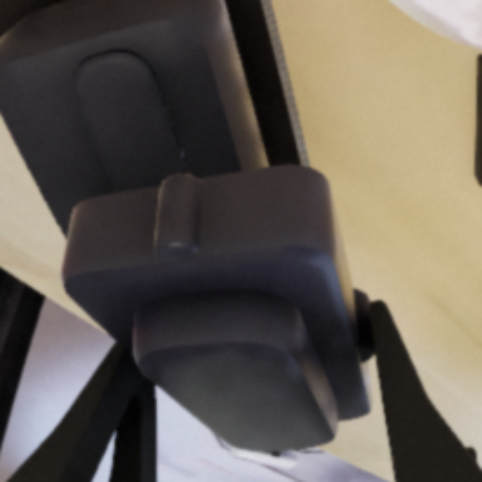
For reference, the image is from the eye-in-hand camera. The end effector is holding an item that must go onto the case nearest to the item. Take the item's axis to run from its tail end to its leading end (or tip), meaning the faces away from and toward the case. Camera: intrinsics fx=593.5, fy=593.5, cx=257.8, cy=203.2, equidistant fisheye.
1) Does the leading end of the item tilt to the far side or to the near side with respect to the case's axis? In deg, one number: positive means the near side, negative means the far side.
+15
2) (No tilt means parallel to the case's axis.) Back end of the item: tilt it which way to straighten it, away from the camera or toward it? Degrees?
Toward the camera, 15°
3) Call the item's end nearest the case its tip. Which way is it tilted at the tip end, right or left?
left
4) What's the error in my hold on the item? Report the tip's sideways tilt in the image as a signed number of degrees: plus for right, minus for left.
-2°
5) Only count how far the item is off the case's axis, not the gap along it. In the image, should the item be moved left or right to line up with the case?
Left
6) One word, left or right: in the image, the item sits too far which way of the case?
right
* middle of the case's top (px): (158, 205)
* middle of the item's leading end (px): (253, 311)
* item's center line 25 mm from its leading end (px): (254, 411)
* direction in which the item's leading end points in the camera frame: [-0.02, -0.80, 0.60]
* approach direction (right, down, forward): [-0.01, -0.62, 0.78]
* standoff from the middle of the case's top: 41.0 mm
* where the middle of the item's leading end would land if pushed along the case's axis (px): (252, 204)
